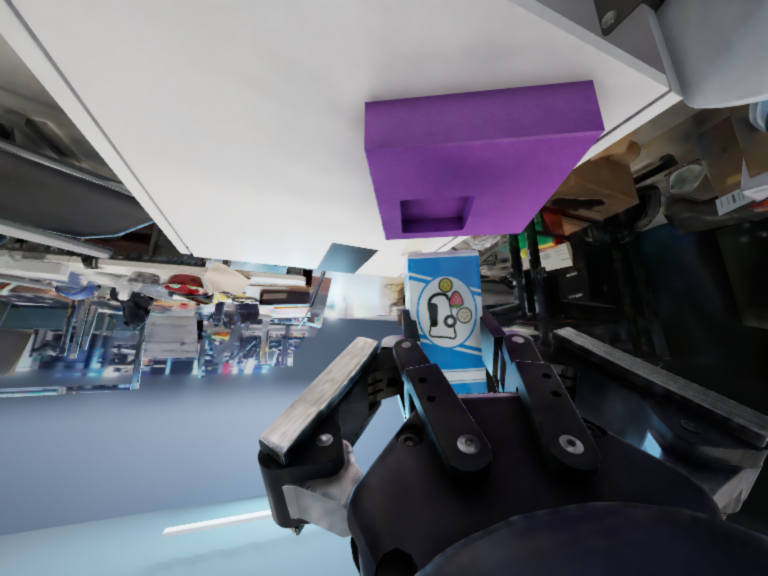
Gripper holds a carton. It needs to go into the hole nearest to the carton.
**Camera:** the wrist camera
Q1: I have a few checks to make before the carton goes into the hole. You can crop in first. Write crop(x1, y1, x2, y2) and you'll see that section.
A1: crop(230, 150, 550, 470)
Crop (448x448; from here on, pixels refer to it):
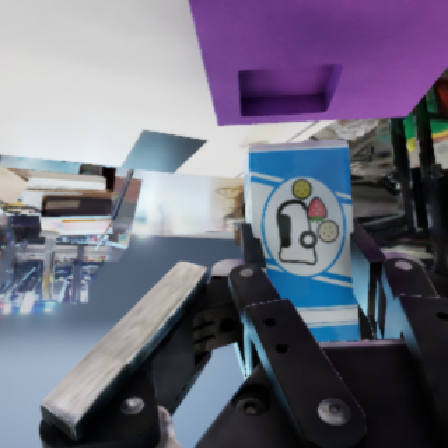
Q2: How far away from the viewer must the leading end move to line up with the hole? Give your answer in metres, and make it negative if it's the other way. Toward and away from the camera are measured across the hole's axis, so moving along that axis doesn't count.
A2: -0.0003
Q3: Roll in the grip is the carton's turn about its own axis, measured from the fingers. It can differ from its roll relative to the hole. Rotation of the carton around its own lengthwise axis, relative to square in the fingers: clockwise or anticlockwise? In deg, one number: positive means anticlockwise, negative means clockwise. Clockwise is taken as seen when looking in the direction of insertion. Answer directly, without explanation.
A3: -1
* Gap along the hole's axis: 0.0249 m
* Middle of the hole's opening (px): x=286, y=93
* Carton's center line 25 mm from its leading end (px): x=292, y=205
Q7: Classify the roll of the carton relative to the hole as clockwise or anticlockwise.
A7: Clockwise
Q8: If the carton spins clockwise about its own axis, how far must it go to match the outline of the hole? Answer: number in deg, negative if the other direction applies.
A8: -5
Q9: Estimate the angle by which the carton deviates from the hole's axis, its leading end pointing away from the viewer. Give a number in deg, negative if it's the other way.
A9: -15
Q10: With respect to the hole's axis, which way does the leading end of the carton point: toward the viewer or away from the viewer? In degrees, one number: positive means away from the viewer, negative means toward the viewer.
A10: -15
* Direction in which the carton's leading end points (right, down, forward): [-0.06, -1.00, -0.01]
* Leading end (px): x=289, y=147
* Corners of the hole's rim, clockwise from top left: x=236, y=70, x=345, y=63, x=327, y=112, x=240, y=117
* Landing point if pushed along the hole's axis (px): x=286, y=94
